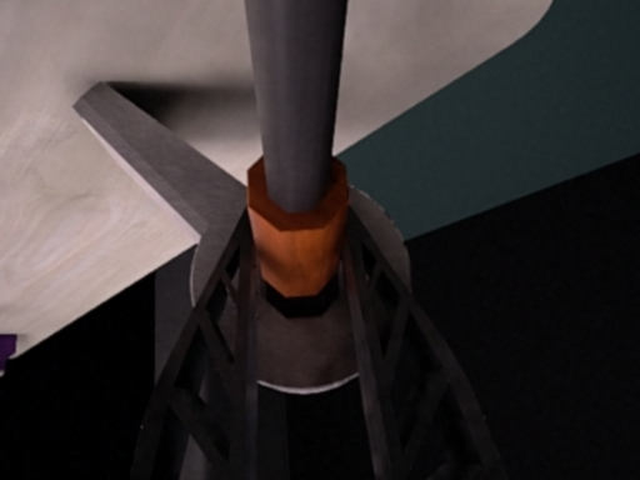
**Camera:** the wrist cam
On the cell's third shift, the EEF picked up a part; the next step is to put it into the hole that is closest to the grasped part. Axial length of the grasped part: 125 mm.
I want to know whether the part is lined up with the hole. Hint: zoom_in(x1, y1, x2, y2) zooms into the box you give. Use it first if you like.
zoom_in(230, 120, 480, 370)
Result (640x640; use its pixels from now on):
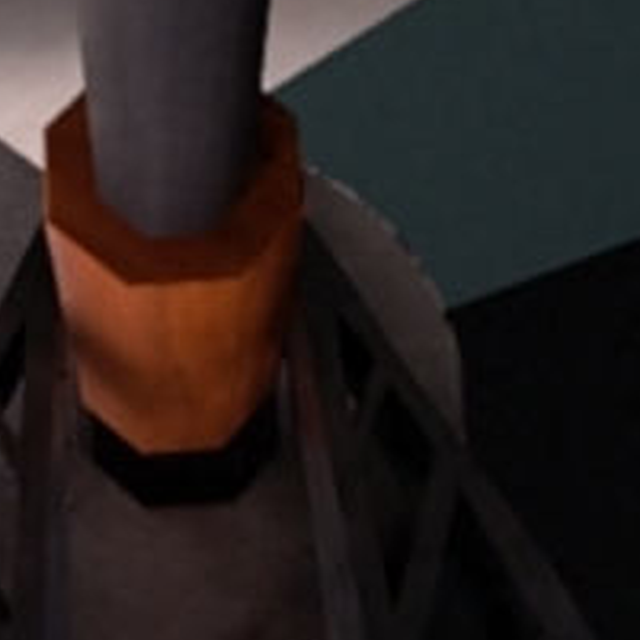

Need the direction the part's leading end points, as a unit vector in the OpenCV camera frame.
[-0.03, 0.37, 0.93]

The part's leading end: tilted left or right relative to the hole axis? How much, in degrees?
1° left

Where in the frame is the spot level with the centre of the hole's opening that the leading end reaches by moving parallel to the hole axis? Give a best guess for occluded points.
(175, 364)

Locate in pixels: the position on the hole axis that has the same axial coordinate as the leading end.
(182, 396)

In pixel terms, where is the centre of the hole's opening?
(182, 399)

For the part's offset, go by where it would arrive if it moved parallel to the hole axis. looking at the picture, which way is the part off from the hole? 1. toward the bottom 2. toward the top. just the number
2

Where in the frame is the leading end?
(175, 361)

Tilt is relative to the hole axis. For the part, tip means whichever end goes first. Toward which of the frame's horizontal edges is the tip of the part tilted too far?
Toward the bottom edge

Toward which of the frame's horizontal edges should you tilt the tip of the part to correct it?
Toward the top edge

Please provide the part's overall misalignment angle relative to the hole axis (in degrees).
5
